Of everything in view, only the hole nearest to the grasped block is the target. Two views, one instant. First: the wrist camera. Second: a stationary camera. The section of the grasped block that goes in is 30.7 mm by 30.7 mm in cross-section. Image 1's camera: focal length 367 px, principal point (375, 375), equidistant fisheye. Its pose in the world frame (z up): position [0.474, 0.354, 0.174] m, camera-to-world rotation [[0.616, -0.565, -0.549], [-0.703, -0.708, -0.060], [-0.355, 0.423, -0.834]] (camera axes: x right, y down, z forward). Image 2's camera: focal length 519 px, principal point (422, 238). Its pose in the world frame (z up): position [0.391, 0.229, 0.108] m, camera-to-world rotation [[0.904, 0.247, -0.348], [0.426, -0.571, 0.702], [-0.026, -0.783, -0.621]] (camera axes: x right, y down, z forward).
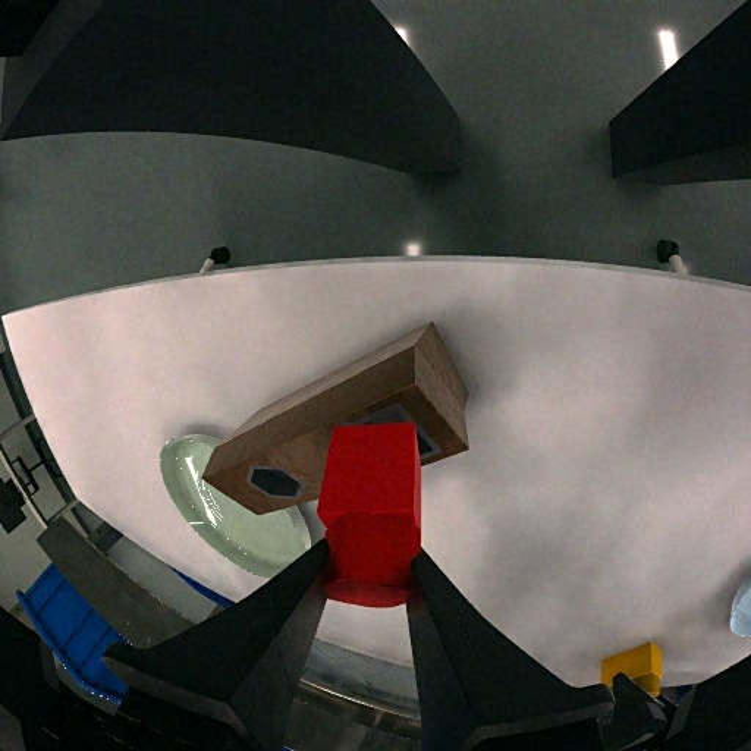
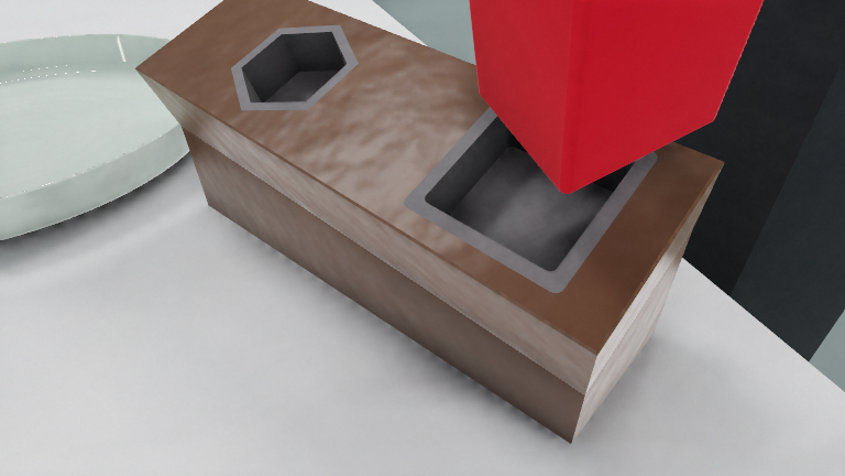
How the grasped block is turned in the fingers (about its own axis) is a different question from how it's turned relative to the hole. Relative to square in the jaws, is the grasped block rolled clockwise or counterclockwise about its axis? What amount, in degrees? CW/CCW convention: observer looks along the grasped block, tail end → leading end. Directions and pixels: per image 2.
Counterclockwise, 12 degrees

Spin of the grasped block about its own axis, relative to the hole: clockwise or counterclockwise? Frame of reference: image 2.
Clockwise

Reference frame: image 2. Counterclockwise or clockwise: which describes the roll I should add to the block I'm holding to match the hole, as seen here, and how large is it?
Counterclockwise, 25°.

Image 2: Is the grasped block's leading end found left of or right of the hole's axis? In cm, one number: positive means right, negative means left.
+1.08

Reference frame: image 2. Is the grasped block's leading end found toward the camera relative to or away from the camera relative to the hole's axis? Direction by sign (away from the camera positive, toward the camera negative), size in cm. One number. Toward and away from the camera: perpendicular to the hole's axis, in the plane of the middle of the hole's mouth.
+0.72

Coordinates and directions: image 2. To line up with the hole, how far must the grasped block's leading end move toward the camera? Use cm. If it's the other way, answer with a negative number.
+0.72
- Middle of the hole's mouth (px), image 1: (385, 443)
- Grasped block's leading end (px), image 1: (379, 449)
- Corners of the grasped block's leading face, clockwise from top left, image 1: (332, 426), (414, 421), (421, 469), (350, 472)
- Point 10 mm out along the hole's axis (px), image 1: (384, 461)
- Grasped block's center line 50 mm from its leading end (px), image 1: (368, 570)
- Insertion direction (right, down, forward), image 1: [0.08, -0.65, 0.75]
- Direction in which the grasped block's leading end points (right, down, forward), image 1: [0.07, -0.65, 0.76]
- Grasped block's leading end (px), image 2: (588, 104)
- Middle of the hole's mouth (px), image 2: (527, 179)
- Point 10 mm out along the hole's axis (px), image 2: (526, 147)
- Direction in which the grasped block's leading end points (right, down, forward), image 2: [0.18, 0.52, 0.83]
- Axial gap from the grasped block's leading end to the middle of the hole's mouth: 1.38 cm
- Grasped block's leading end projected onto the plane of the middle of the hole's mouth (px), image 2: (582, 153)
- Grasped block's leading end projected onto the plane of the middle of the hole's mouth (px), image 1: (381, 423)

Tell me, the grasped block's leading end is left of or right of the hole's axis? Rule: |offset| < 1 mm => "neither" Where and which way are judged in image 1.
Left

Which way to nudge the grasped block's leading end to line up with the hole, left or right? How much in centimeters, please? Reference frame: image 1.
Right, 0.25 cm
